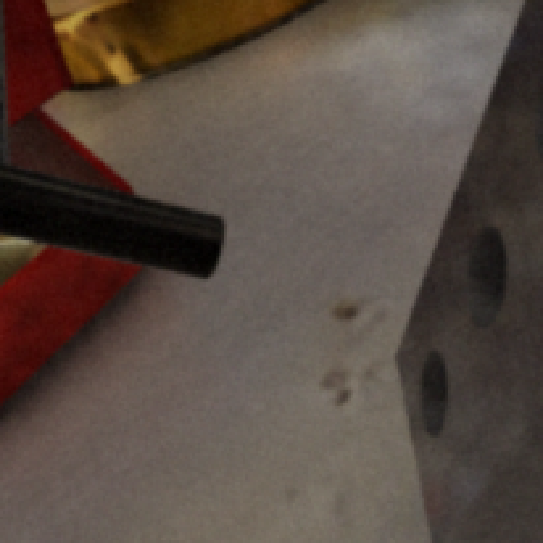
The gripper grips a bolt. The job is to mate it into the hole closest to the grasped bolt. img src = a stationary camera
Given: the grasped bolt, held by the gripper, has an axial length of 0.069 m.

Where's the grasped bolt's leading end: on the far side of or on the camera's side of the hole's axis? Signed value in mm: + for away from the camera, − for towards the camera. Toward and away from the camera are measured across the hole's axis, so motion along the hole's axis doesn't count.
3.7
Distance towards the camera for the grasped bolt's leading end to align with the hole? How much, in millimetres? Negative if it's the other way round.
3.7
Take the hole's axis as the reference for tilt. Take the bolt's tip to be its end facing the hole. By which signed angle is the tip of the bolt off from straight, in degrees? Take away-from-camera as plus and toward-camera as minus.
+8.5°
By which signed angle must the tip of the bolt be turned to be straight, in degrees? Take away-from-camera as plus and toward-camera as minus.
-8.5°
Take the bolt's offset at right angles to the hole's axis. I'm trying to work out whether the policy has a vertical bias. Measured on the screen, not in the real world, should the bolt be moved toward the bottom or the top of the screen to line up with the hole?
Bottom
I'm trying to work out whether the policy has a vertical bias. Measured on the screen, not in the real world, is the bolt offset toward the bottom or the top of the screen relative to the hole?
Top
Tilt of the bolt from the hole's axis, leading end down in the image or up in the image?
Down
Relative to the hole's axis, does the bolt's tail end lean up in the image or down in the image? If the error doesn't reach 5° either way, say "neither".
Up
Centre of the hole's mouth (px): (485, 277)
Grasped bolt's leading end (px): (216, 248)
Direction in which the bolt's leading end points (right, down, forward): [0.95, 0.20, 0.23]
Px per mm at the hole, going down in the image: 7.9
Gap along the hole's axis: 34.2 mm
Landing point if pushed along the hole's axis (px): (475, 261)
